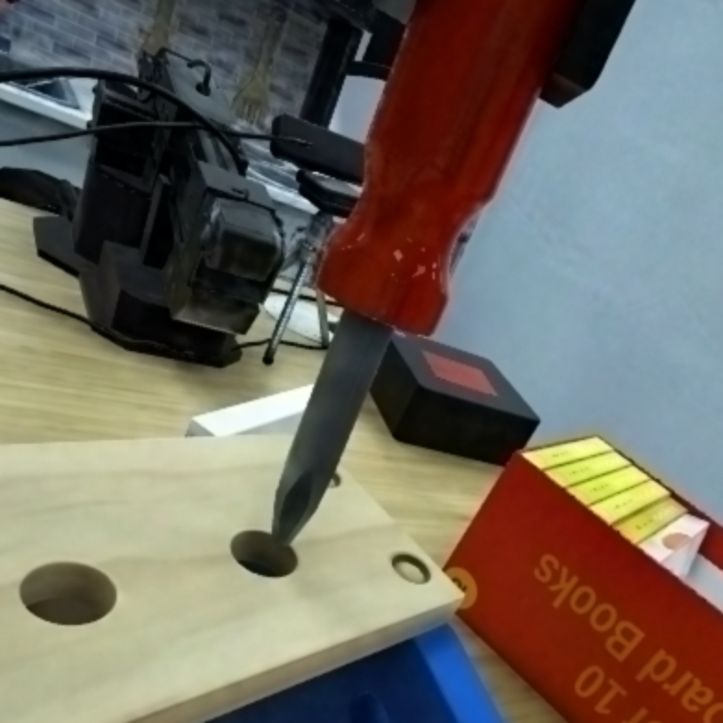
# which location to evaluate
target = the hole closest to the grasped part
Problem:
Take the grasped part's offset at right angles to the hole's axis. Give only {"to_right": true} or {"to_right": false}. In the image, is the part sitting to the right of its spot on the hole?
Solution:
{"to_right": true}

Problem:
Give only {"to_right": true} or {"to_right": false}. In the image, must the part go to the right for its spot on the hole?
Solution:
{"to_right": false}

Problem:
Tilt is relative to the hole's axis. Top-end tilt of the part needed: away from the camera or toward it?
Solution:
The top end needs tilting 9° toward the camera.

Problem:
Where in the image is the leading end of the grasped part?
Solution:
(279, 542)

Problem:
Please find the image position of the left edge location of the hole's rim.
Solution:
(232, 539)

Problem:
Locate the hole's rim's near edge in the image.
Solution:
(255, 572)

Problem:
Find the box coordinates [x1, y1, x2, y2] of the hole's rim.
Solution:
[231, 530, 297, 576]

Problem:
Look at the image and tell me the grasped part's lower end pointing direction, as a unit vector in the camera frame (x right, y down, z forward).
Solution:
[-0.40, 0.85, 0.34]

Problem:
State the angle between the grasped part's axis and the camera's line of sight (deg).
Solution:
62

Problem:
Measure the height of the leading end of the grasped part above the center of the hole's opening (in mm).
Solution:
3.0

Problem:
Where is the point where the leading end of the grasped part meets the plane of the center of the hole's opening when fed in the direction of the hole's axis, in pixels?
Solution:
(275, 552)

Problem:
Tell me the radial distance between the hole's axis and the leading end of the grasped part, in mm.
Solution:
2.5
